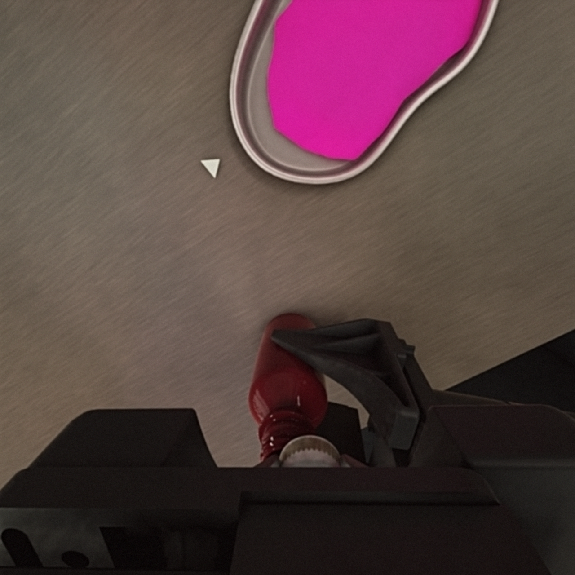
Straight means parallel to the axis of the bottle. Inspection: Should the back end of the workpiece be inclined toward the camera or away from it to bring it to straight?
The back end should be inclined 12° away from the camera.
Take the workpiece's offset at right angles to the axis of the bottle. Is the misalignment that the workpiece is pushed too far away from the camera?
No
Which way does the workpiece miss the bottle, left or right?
right
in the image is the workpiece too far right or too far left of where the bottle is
too far right
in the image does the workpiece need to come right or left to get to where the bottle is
left
